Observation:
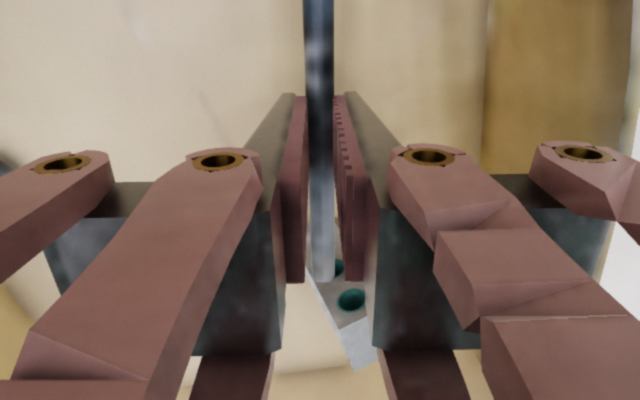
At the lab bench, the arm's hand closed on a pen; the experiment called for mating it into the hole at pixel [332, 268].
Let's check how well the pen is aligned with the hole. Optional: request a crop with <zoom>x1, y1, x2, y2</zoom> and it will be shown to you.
<zoom>240, 180, 410, 350</zoom>
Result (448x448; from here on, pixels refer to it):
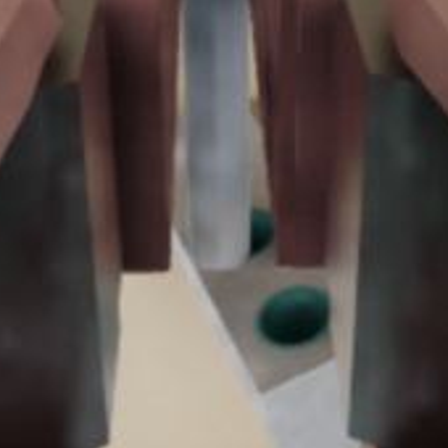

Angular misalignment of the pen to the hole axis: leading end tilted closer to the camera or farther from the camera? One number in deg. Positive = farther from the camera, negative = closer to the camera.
-2

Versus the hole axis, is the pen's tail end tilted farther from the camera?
yes

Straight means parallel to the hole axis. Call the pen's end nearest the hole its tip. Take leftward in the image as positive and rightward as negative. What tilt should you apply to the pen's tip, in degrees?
-16°

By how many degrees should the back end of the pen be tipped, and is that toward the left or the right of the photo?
16°, toward the left.

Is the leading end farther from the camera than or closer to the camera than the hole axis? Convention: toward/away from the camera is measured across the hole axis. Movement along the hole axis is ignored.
closer

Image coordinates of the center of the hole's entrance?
(243, 234)

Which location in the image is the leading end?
(219, 256)

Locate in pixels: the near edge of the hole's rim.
(251, 254)

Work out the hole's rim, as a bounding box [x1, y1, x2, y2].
[213, 212, 274, 257]

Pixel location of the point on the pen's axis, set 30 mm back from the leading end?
(215, 43)

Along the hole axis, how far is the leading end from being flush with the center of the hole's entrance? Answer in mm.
3.3 mm

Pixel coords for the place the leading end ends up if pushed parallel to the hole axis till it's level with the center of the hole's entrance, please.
(226, 274)

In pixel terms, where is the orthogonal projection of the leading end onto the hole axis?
(237, 216)

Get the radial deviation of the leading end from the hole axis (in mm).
7.4 mm
